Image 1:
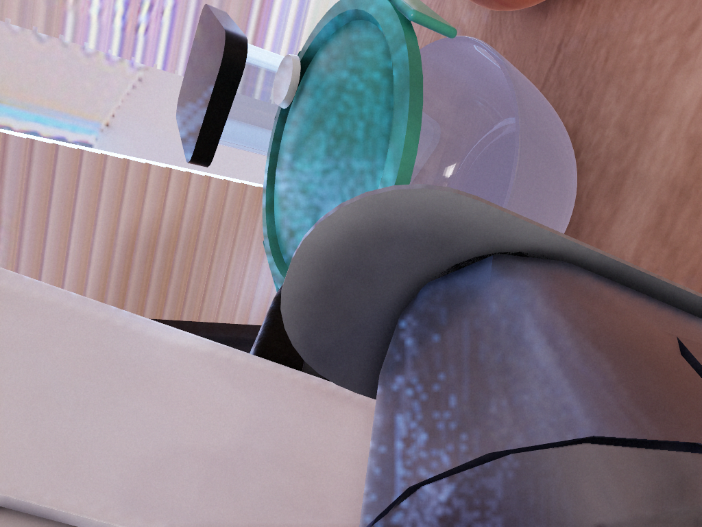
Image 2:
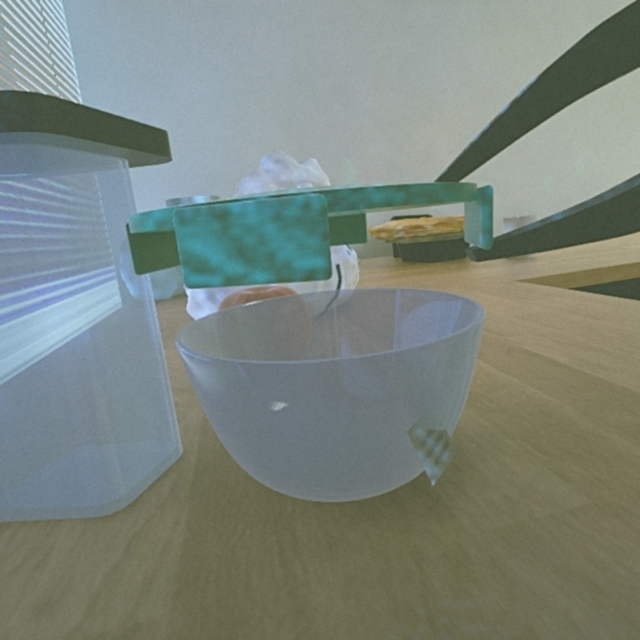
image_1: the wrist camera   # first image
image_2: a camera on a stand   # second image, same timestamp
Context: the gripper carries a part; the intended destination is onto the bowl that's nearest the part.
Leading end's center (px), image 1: (360, 164)
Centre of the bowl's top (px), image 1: (411, 176)
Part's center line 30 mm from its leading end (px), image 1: (305, 150)
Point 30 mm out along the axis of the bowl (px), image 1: (361, 163)
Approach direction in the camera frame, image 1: [0.86, 0.12, 0.50]
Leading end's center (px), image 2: (308, 258)
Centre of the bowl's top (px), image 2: (327, 313)
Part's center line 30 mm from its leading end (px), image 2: (302, 189)
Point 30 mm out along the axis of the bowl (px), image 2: (321, 249)
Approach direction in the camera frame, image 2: [0.10, 0.97, 0.23]
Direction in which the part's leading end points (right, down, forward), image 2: [0.09, 0.97, 0.24]
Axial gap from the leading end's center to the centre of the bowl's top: 26.7 mm
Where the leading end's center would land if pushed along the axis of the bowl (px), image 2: (314, 315)
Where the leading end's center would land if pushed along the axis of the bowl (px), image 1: (403, 175)
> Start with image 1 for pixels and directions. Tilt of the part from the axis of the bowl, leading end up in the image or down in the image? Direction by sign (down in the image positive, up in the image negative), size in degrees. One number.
-1
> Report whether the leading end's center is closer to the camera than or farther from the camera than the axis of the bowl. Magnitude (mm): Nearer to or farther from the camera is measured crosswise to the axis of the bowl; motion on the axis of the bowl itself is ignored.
Farther, 6.6 mm
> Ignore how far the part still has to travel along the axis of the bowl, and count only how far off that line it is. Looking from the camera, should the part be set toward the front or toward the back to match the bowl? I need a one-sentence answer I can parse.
It should be set toward the front.
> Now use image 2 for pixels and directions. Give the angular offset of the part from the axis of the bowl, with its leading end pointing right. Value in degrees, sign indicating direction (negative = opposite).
0
